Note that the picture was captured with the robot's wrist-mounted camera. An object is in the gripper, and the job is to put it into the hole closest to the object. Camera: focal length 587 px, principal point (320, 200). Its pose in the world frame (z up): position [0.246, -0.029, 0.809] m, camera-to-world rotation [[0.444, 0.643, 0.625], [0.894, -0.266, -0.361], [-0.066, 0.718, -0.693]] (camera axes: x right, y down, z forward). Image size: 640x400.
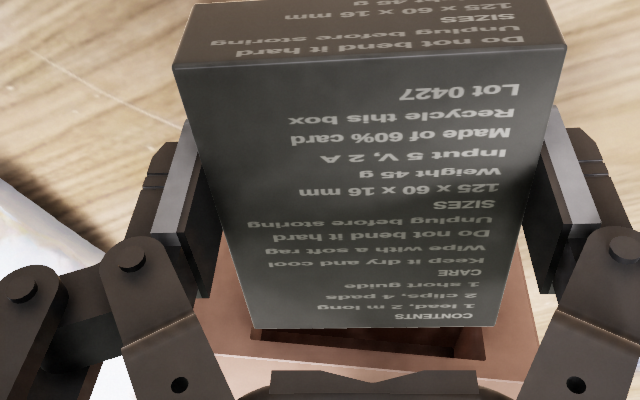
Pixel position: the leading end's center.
(371, 295)
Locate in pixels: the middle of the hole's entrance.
(368, 315)
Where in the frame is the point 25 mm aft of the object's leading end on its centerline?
(370, 244)
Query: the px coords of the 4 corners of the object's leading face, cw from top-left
(261, 267), (483, 263), (495, 327), (253, 330)
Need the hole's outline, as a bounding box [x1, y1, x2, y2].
[249, 274, 486, 361]
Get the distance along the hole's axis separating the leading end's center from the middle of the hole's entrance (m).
0.010 m
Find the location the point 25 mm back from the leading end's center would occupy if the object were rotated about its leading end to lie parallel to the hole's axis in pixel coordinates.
(382, 243)
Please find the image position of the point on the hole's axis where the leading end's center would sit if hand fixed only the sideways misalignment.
(372, 297)
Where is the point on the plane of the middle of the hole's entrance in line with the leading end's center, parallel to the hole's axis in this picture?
(367, 314)
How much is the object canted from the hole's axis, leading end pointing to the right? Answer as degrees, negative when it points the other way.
+7.6
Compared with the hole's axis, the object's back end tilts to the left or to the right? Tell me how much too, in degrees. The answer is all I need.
left, 7.6°
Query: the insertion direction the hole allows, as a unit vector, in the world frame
[0.87, -0.50, 0.00]
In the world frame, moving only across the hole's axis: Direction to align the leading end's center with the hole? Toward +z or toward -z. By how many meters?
0.000 m
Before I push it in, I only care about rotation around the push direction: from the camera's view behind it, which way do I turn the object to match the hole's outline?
Clockwise
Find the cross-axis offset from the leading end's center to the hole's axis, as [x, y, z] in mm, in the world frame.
[0.1, 0.1, 0.4]
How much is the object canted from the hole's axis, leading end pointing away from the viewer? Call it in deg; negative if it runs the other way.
+2.9
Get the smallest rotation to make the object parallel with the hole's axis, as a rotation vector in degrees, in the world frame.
[-1, -1, -8]
